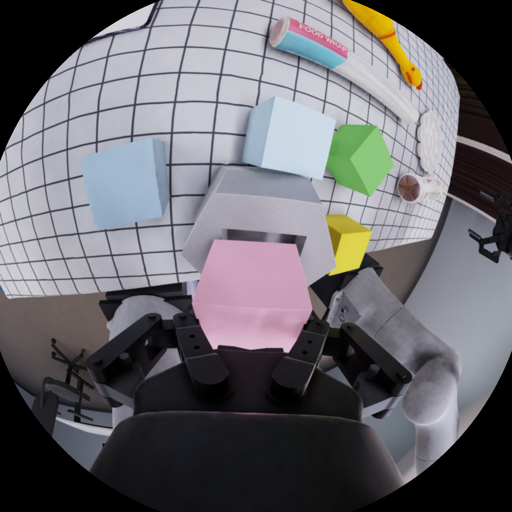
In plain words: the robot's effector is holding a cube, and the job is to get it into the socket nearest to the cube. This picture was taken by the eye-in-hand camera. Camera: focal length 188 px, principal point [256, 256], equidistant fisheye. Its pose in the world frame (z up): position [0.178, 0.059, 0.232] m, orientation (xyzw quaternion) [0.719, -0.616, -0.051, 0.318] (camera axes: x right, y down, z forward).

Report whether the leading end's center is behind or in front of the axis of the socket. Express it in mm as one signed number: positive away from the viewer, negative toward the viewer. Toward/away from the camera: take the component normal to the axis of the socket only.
5.0

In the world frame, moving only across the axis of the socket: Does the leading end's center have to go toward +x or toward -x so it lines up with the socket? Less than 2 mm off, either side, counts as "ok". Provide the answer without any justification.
+x

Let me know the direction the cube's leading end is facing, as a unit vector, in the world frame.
[0.14, -0.31, -0.94]

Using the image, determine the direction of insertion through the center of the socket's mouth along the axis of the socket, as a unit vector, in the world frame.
[0.30, -0.28, -0.91]

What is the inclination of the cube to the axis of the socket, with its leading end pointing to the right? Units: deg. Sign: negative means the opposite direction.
-1

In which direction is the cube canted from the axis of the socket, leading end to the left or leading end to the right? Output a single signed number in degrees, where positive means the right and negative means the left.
-1

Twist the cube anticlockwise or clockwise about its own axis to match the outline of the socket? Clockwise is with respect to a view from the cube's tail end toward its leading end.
Clockwise

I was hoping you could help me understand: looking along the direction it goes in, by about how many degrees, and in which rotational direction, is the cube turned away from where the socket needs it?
2° counterclockwise

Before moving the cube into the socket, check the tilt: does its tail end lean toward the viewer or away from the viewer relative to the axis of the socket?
Toward

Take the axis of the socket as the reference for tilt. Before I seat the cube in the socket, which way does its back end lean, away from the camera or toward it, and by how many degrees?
Toward the camera, by 9 degrees.

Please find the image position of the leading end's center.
[253, 272]

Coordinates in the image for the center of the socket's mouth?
[260, 261]

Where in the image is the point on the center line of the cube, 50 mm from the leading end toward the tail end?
[251, 315]

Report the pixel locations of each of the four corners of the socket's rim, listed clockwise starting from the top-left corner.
[221, 228], [307, 236], [289, 285], [224, 280]

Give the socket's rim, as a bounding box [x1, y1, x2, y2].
[221, 228, 307, 285]

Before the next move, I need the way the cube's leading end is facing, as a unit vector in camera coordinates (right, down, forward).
[0.02, -0.60, 0.80]

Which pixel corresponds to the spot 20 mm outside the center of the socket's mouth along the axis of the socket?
[260, 278]

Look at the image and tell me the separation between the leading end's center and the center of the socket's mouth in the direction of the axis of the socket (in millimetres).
10.0 mm

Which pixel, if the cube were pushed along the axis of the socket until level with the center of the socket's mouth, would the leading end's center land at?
[253, 264]
